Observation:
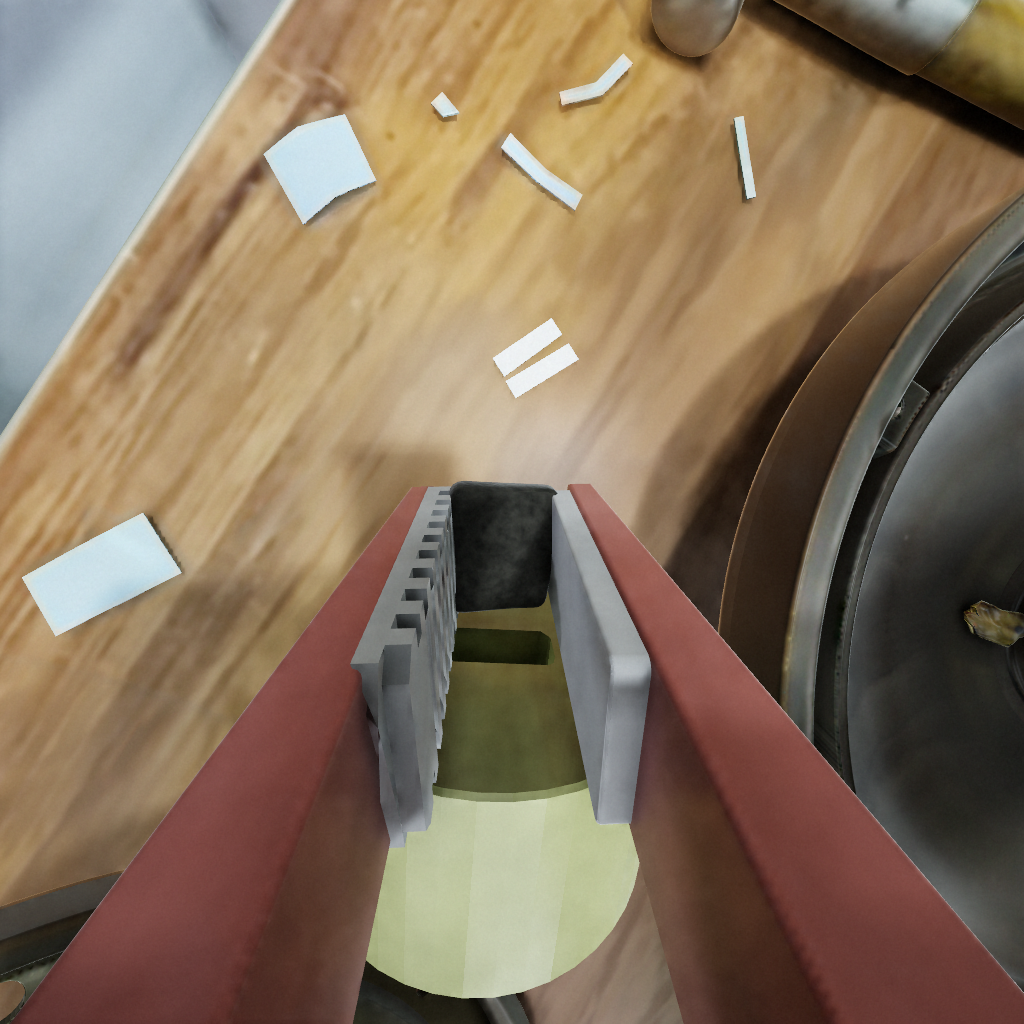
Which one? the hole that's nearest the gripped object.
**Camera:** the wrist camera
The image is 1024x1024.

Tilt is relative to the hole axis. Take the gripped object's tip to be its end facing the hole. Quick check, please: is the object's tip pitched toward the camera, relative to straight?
No

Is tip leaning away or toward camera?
away

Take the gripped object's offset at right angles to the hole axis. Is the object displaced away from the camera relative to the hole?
No

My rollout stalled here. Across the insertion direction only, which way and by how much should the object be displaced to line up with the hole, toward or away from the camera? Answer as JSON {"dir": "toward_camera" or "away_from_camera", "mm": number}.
{"dir": "away_from_camera", "mm": 2}

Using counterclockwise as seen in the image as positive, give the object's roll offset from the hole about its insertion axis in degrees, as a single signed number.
8

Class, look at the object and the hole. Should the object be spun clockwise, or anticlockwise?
clockwise

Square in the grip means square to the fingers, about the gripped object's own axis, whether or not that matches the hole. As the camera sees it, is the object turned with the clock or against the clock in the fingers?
against

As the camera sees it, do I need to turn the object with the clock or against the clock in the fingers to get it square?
with
